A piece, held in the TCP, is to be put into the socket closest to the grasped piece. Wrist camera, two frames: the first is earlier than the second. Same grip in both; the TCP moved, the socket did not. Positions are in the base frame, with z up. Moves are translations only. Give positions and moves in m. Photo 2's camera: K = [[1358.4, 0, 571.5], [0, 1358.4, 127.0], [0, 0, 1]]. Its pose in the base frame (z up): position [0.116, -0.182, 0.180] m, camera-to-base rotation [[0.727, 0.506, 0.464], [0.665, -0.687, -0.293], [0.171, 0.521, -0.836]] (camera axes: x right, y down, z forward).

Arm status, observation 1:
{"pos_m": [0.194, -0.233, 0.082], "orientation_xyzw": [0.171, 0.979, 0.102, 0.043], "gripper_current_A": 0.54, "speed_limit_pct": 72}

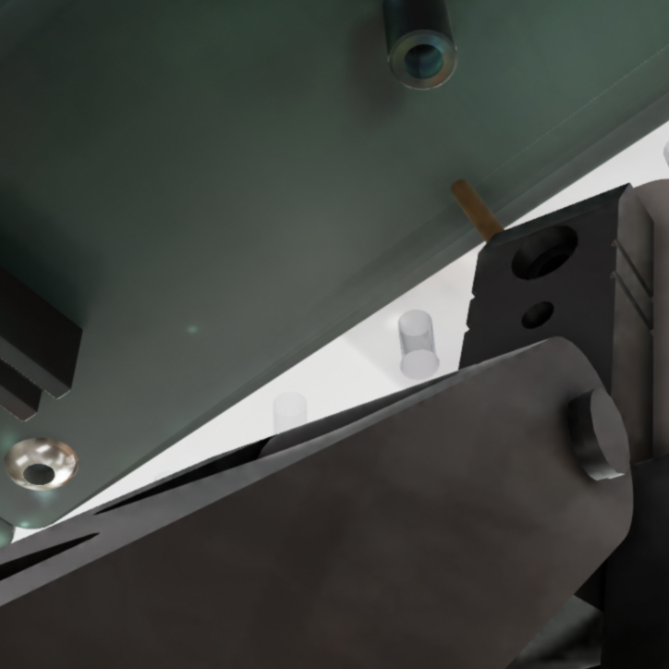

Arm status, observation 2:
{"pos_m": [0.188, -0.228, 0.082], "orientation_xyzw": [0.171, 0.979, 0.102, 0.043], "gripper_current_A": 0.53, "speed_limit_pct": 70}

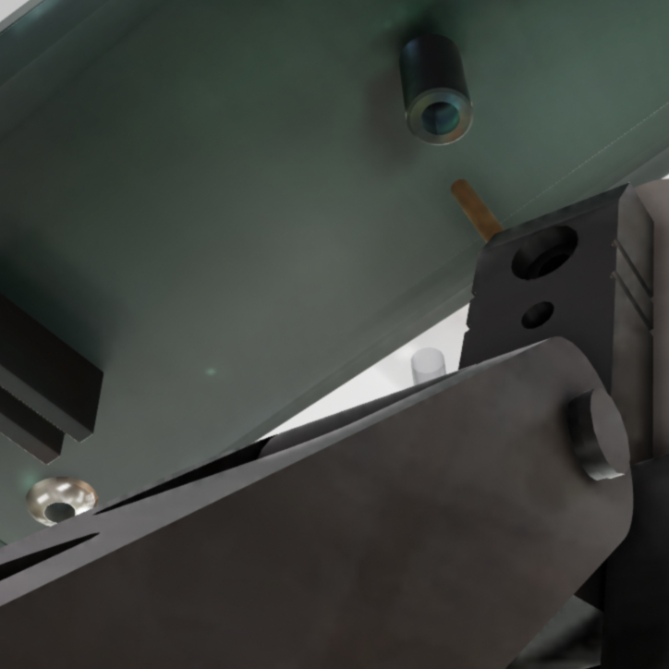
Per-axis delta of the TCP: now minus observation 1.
[-0.006, 0.005, 0.000]
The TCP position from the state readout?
[0.188, -0.228, 0.082]
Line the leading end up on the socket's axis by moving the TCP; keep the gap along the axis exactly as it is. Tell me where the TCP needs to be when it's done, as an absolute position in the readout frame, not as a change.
[0.182, -0.224, 0.082]
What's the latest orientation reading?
[0.171, 0.979, 0.102, 0.043]
